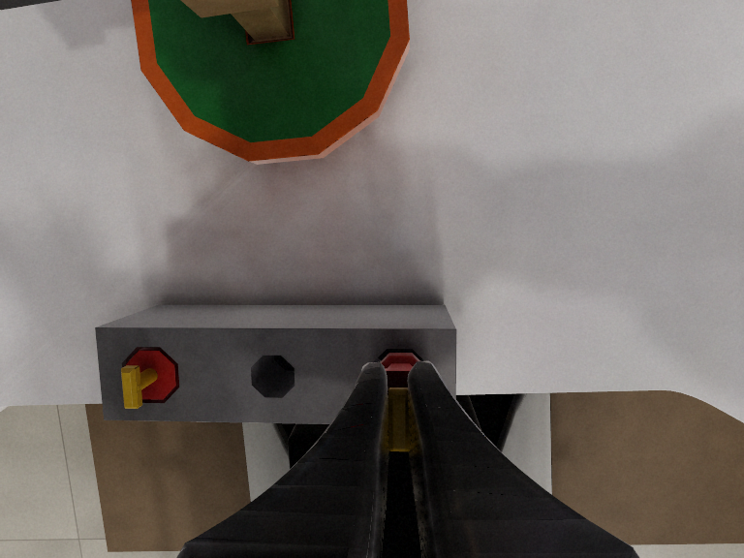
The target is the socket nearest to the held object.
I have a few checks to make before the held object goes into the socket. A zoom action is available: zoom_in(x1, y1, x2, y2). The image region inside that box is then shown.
zoom_in(270, 298, 530, 558)
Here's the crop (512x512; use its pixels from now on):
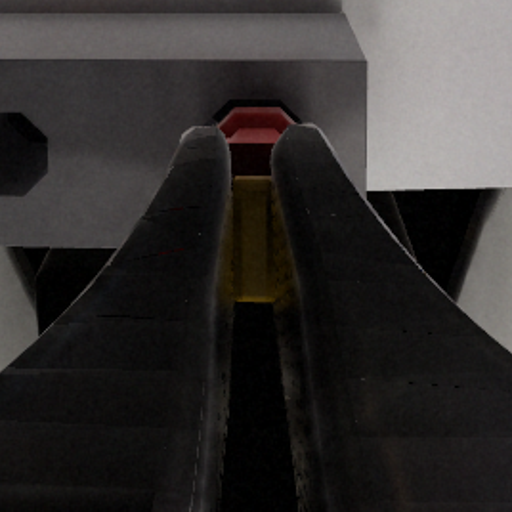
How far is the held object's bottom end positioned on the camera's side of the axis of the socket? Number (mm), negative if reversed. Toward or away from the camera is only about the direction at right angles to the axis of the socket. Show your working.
Leading end at (258, 160), socket at (255, 157)
Gap along the axis ≈ 3.1 mm
Pushed straight in, it lands at (258, 154)
Its miss has a component of 3.1 px towards the camera
Scale that way ≈ 5.32 px/mm
Offset = 3.1 / 5.32 = 0.6 mm
Answer: 0.6
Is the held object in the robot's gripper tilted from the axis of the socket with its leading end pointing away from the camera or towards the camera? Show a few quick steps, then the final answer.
Leading end at (258, 160)
50 mm back along its center line: (254, 233)
If it were straight, that would be at (255, 301)
The difference has a component of 65.0 px towards the camera
At about 7.68 px/mm, that's 65.0 / 7.68 = 8.5 mm
Its back end leans asin(8.5 / 50) = 10° that way, so its leading end points away from the camera
Answer: Away
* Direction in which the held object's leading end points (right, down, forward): [0.07, 0.04, 1.00]
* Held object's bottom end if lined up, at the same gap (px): (254, 163)
